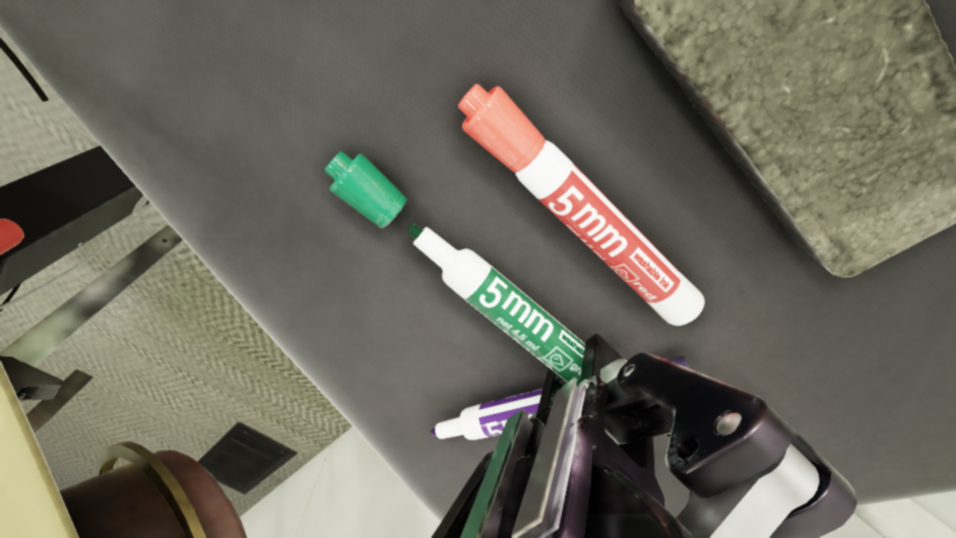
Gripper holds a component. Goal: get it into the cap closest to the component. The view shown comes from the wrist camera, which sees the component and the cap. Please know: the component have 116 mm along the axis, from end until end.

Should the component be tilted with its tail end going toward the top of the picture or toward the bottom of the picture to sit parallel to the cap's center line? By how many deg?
1° down
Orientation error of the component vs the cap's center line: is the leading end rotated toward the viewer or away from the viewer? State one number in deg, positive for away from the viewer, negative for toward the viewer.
9
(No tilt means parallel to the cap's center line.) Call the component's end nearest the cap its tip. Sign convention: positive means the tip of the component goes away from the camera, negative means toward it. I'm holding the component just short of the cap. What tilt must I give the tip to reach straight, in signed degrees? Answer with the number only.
-9
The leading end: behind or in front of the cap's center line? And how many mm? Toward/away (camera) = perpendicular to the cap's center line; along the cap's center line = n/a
Hard to tell from this view: probably between 10 mm in front and 2 mm behind. A closer look or another angle would help.
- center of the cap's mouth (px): [394, 213]
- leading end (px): [409, 226]
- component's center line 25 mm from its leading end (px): [458, 266]
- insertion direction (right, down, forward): [-0.70, -0.62, -0.35]
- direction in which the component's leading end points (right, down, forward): [-0.76, -0.63, -0.19]
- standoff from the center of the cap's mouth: 7 mm
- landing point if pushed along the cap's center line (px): [395, 214]
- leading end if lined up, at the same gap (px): [408, 225]
